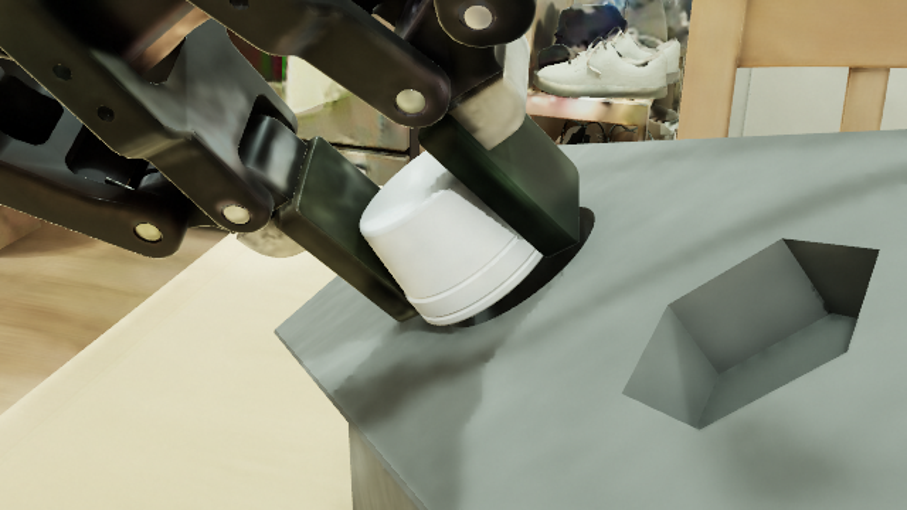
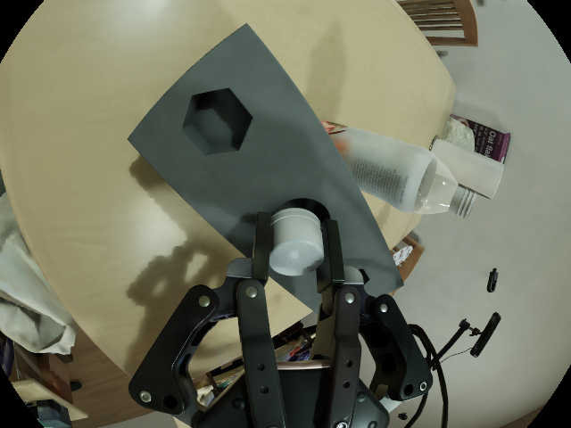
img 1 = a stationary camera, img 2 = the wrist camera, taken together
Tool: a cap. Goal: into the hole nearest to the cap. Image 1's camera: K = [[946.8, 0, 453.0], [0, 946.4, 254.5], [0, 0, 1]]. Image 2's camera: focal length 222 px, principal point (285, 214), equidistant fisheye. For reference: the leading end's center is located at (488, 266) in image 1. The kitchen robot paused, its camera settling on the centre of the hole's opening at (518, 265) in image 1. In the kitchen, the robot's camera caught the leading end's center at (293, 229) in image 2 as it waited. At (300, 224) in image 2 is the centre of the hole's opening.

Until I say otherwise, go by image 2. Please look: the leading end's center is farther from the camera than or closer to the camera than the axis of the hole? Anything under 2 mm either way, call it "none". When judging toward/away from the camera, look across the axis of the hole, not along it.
none

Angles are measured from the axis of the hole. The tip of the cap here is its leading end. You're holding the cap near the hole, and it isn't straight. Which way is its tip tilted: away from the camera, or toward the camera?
toward

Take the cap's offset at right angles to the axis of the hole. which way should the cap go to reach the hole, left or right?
right

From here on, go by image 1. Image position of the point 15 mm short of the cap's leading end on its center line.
(442, 211)

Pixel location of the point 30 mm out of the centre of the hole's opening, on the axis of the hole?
(426, 147)

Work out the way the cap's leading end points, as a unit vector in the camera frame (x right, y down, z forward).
[0.60, 0.72, 0.35]

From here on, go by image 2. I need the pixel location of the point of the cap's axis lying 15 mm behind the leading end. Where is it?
(294, 248)

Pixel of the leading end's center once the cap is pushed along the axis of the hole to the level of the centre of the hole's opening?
(292, 225)

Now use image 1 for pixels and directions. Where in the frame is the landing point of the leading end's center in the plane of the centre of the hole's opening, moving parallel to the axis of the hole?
(498, 279)
